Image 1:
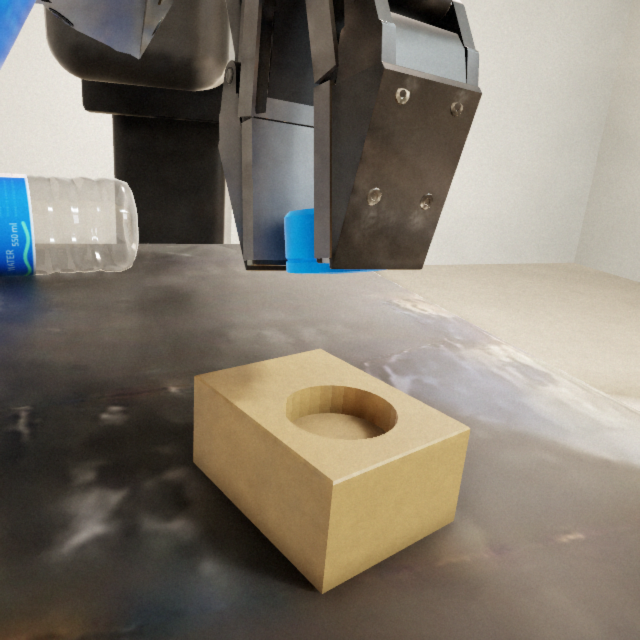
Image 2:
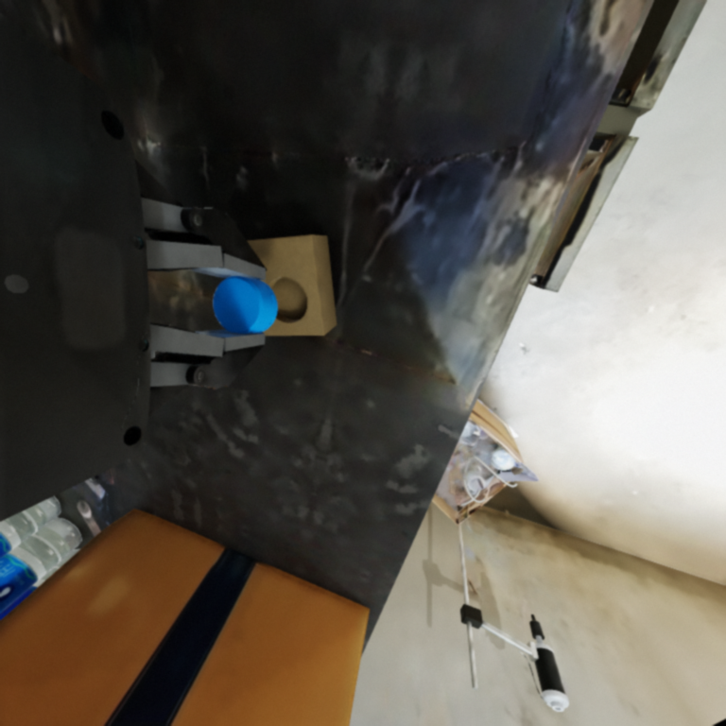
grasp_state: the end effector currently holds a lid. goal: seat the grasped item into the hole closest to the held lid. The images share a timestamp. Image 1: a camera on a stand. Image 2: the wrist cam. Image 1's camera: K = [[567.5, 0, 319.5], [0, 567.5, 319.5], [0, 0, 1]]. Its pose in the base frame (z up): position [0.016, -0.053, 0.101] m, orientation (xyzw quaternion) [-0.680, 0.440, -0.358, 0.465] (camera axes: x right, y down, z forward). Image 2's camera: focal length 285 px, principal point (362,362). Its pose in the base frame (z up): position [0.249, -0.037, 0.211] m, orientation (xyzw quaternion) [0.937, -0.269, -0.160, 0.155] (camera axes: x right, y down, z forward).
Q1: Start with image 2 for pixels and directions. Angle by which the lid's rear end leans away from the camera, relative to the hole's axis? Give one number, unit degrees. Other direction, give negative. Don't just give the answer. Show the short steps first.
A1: Leading end at (253,306)
10 mm back along its center line: (242,305)
If it were straight, that would be at (243,310)
The difference has a component of 1.0 px toward the camera
At about 1.58 px/mm, that's 1.0 / 1.58 = 0.6 mm
Its rear end leans asin(0.6 / 10) = 3° that way, so its leading end points away from the camera
=> -3
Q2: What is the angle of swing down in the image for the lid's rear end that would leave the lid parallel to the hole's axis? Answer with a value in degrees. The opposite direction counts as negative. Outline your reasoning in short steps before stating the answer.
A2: Leading end at (253,306)
10 mm back along its center line: (242,305)
If it were straight, that would be at (243,310)
The difference has a component of 4.2 px up in the image
At about 2.0 px/mm, that's 4.2 / 2.0 = 2.1 mm
Its rear end leans asin(2.1 / 10) = 12° that way, so its leading end points down in the image
=> 12
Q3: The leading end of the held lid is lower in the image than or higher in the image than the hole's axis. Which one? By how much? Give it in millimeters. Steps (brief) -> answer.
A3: Leading end at (253,306), hole at (286,300)
Gap along the axis ≈ 38.3 mm
Pushed straight in, it lands at (285,295)
Its miss has a component of 5.4 px up in the image
Scale that way ≈ 1.53 px/mm
Offset = 5.4 / 1.53 = 3.5 mm
=> 3.5 mm higher
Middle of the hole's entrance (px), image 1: (340,409)
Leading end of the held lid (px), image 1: (344,270)
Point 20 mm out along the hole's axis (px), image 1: (347,341)
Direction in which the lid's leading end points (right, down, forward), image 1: [0.06, 0.99, 0.14]
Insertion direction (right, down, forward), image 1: [-0.08, 0.95, 0.31]
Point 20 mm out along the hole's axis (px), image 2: (271,306)
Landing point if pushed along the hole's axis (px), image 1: (332,404)
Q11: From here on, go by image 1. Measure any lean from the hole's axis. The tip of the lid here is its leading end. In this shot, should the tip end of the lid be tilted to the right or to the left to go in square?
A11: It should be tilted to the left.
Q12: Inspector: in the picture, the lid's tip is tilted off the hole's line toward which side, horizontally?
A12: Right
